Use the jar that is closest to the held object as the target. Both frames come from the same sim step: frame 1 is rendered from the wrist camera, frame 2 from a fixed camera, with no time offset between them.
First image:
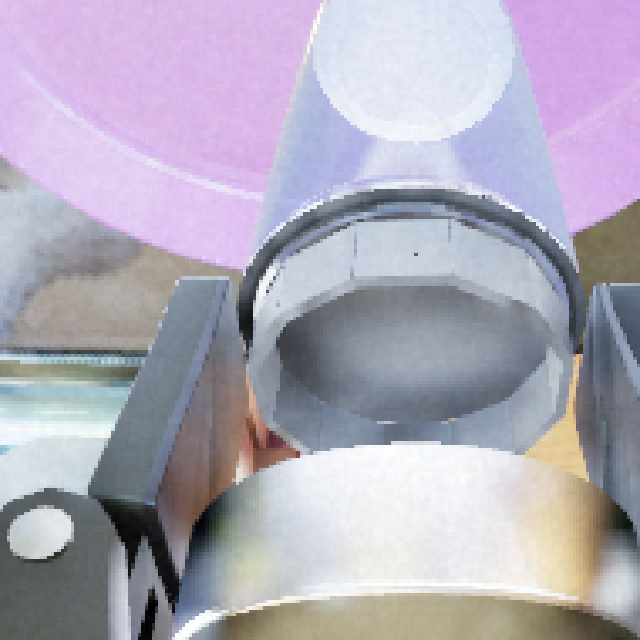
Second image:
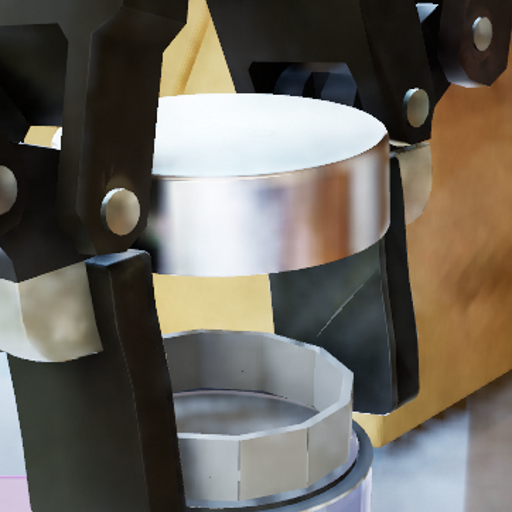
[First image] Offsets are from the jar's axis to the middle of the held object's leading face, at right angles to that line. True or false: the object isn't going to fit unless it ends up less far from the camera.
True
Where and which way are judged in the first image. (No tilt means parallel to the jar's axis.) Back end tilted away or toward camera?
toward
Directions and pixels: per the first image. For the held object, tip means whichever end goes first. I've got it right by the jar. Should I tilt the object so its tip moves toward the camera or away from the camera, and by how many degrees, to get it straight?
Tip toward the camera, 3.1°
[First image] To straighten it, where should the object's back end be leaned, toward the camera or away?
It should be leaned away from the camera.
